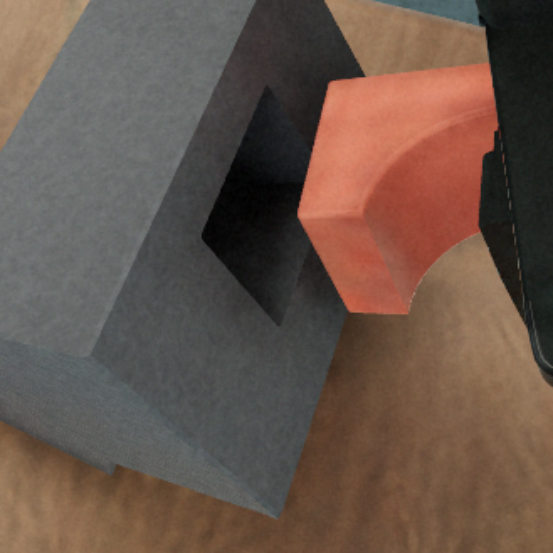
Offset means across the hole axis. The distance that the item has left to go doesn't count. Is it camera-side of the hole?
No.
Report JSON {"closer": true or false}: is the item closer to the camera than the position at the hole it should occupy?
{"closer": false}
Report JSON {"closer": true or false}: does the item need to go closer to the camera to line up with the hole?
{"closer": true}
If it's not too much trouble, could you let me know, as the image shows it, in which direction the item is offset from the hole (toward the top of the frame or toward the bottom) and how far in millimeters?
Toward the top of the frame, 2 mm
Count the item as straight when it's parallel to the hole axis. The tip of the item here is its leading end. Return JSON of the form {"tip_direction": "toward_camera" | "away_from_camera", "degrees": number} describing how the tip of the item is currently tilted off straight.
{"tip_direction": "toward_camera", "degrees": 8}
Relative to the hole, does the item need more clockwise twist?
No.
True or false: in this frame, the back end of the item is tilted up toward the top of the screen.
True
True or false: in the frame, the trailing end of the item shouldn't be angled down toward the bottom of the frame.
False
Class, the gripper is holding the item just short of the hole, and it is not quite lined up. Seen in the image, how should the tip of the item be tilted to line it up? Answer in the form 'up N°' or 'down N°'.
up 5°
